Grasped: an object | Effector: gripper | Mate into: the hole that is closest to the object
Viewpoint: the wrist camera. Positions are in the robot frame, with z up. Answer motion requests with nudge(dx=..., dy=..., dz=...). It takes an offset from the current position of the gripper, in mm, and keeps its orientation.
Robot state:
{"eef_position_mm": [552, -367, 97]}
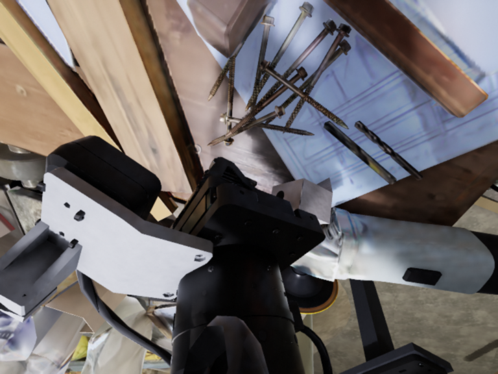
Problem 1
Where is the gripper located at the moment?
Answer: [552, -367, 97]
